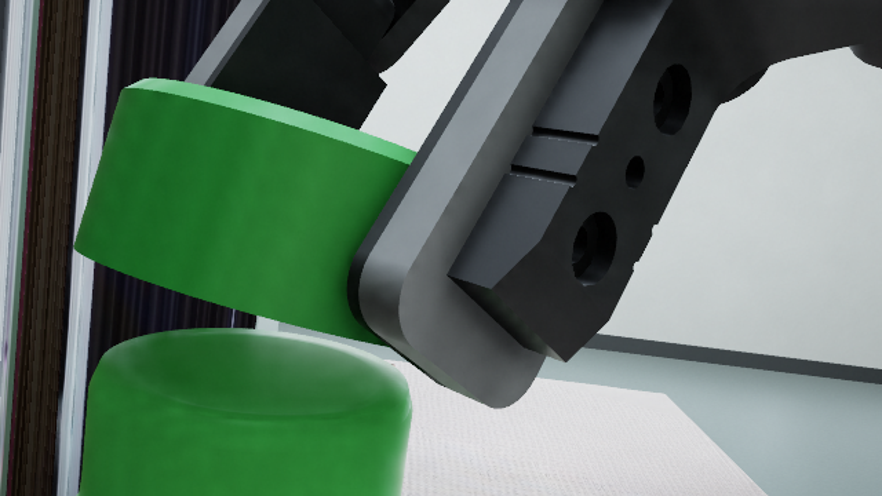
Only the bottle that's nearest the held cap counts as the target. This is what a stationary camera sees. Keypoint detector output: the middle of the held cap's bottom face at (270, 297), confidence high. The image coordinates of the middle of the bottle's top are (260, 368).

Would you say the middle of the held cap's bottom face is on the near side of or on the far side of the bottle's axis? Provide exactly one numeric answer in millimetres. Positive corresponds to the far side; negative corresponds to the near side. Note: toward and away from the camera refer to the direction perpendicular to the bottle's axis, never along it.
0

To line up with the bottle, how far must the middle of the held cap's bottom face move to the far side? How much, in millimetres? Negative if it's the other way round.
0

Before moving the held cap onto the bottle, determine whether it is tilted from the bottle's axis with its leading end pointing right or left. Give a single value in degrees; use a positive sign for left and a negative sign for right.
10.0

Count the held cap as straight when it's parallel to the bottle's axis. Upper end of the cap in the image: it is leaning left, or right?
right

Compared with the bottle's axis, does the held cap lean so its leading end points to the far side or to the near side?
Near side

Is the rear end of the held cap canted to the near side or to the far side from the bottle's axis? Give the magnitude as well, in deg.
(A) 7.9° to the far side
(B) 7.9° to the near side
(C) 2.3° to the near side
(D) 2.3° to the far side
A

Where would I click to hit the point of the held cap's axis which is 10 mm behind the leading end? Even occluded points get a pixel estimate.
(297, 207)

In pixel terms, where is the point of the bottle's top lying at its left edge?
(97, 355)

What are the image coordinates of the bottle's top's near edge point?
(253, 425)

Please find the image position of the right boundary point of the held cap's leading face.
(446, 346)

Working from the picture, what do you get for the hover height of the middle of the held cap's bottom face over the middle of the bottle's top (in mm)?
8 mm

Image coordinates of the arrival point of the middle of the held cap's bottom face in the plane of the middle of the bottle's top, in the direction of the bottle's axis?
(262, 369)
